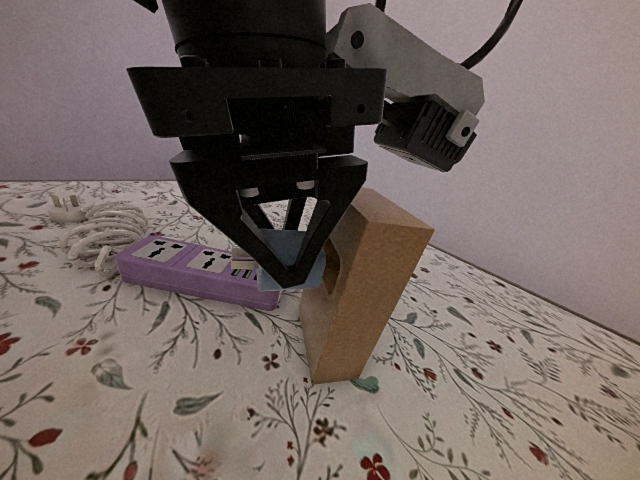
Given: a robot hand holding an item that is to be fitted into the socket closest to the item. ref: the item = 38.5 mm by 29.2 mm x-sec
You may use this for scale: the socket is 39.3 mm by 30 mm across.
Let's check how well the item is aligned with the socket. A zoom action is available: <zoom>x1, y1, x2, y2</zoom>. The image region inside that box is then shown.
<zoom>200, 170, 360, 330</zoom>
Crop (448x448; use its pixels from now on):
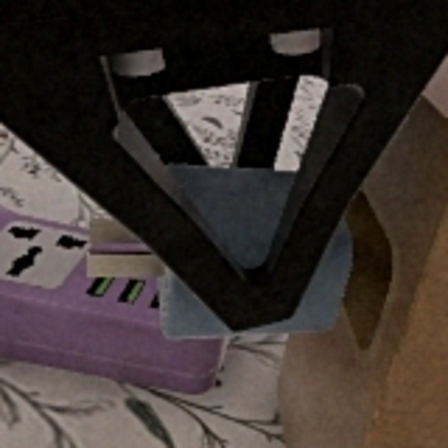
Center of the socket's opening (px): [358, 262]
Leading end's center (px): [322, 247]
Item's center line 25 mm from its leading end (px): [224, 247]
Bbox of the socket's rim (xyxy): [329, 172, 398, 365]
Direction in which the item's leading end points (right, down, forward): [0.93, 0.04, 0.37]
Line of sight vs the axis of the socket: 70 degrees
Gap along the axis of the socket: 7.7 mm
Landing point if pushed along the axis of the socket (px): [351, 249]
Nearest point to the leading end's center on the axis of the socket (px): [328, 260]
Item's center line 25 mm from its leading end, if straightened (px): [223, 241]
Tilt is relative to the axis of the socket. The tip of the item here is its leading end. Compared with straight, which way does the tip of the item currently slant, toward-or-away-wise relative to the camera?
Away from the camera
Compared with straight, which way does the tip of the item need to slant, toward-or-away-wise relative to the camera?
Toward the camera
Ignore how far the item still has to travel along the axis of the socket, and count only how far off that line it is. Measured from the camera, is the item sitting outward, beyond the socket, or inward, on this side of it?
Outward
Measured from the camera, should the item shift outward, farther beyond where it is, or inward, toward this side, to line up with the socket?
Inward
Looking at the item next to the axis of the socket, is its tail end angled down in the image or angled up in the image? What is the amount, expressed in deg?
3 degrees down
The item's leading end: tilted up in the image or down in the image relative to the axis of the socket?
Up
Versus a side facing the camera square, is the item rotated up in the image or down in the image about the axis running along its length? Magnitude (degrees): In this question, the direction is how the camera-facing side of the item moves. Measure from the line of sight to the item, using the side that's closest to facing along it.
35 degrees down
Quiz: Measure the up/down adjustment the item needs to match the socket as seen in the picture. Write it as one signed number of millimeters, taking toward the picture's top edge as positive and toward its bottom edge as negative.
-3.1 mm
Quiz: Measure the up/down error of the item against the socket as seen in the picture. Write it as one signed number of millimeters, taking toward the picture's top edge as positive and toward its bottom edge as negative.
+3.1 mm
